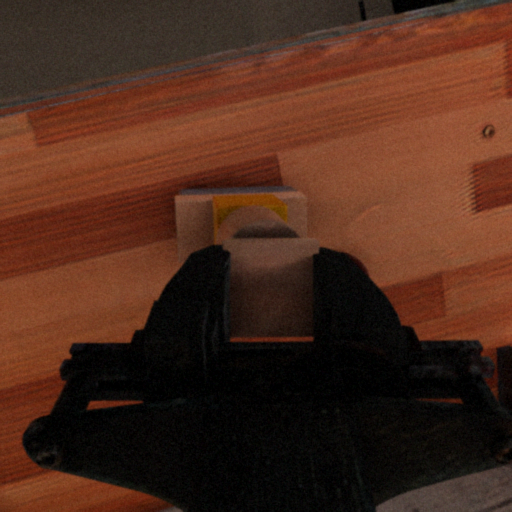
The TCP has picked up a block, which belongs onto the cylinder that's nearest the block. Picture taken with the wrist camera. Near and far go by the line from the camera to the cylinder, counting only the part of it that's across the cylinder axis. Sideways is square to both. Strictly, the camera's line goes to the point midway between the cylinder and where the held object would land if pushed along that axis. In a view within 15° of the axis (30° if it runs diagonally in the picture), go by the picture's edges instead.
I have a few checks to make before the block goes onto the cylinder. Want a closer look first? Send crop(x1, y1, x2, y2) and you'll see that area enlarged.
crop(180, 170, 390, 380)
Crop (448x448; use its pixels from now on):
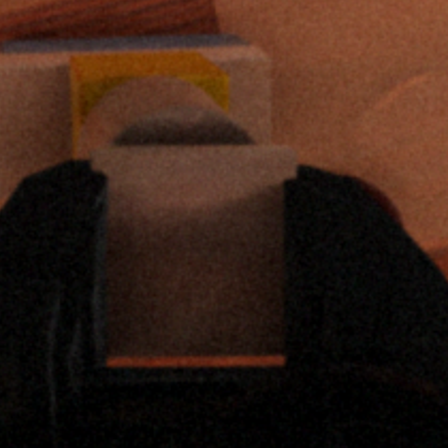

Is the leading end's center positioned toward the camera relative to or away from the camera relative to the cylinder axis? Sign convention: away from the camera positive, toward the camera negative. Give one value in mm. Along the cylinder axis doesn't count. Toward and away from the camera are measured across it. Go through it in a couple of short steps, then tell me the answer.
Leading end at [192, 240], cylinder at [181, 197]
Gap along the axis ≈ 5.5 mm
Pushed straight on, it lands at [186, 229]
Its miss has a component of 30.3 px away from the camera
Scale that way ≈ 5.87 px/mm
Offset = 30.3 / 5.87 = 5.2 mm
Answer: 5.2

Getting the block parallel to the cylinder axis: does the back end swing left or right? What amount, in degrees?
3° right

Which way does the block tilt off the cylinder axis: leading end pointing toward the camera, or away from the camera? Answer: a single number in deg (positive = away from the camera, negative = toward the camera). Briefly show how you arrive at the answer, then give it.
Leading end at [192, 240]
10 mm back along its center line: [194, 250]
If it were straight, that would be at [204, 262]
The difference has a component of 14.9 px toward the camera
At about 6.33 px/mm, that's 14.9 / 6.33 = 2.4 mm
Its back end leans asin(2.4 / 10) = 14° that way, so its leading end points away from the camera
Answer: 14

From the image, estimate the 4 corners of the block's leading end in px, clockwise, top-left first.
[97, 146], [287, 144], [286, 333], [99, 334]

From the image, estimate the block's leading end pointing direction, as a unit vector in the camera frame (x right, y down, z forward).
[0.01, -0.09, 1.00]
